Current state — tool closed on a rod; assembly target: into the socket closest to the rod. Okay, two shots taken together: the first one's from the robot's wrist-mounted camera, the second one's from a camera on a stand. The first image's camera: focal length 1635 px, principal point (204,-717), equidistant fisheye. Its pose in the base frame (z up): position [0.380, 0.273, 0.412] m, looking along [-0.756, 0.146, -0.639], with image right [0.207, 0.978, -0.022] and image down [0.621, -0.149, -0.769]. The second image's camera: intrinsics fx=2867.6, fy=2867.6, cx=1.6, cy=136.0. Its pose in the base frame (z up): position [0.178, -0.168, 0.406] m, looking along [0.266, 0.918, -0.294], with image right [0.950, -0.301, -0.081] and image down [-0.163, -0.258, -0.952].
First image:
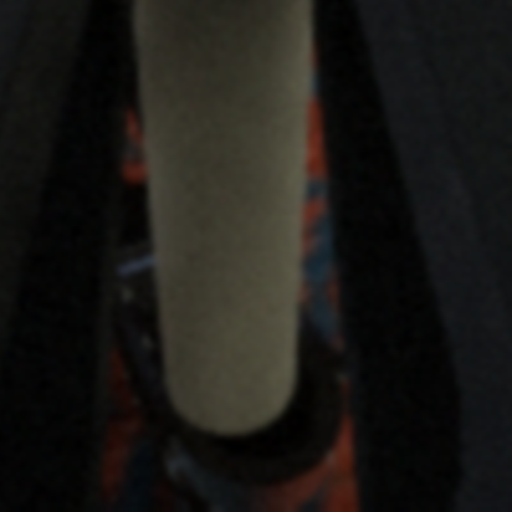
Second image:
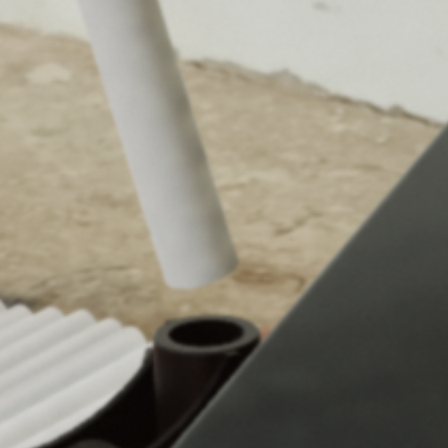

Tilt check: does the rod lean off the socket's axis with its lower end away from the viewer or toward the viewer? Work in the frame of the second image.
away
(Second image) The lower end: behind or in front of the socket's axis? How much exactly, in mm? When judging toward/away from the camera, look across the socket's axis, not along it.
in front, 3 mm
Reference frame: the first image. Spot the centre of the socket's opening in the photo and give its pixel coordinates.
(259,405)
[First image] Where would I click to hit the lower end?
(230,379)
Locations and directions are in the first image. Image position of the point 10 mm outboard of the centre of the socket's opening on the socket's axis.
(260,389)
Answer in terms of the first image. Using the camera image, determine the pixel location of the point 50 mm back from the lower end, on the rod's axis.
(225,135)
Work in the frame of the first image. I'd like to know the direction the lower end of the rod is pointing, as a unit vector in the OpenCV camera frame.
[0.02, 0.89, 0.45]
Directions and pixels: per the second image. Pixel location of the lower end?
(202,271)
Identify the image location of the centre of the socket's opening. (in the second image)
(206,333)
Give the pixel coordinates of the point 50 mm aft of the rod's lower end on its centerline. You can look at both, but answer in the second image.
(121,11)
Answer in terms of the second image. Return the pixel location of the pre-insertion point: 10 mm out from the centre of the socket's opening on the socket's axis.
(203,281)
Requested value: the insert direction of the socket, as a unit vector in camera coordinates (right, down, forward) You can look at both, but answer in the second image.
[0.08, 0.95, 0.29]
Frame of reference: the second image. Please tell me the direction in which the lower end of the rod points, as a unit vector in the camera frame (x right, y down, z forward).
[0.30, 0.91, 0.30]
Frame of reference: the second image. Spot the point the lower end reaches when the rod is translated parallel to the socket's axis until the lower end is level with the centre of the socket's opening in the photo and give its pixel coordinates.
(206,340)
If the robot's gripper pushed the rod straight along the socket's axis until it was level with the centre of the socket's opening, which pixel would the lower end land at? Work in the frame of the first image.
(231,401)
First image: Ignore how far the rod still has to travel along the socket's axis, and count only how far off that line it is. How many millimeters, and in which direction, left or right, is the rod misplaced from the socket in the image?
3 mm, left
